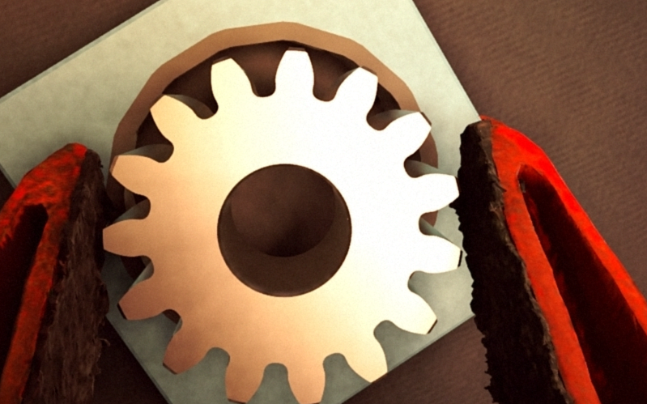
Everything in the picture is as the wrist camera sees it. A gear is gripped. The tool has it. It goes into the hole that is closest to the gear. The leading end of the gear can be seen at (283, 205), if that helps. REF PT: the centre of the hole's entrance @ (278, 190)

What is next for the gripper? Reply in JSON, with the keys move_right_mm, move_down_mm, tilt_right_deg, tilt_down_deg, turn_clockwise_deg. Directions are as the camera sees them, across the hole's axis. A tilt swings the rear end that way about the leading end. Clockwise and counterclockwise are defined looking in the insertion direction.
{"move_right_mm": -0.2, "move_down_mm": -1.0, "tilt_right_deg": 5, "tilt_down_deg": 4, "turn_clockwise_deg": 0}

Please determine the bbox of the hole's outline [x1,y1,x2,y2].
[125, 42, 421, 333]

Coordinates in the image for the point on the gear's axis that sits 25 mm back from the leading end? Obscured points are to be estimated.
(284, 230)

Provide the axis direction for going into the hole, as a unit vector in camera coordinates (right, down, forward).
[-0.17, -0.13, 0.98]

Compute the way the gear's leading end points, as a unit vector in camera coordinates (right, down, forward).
[-0.08, -0.06, 1.00]

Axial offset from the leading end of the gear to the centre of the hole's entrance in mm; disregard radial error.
Can't tell exactly when looking along the axis: about 0 to 9 mm. A side view would help.

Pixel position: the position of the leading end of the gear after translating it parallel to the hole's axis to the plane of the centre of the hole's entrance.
(279, 196)
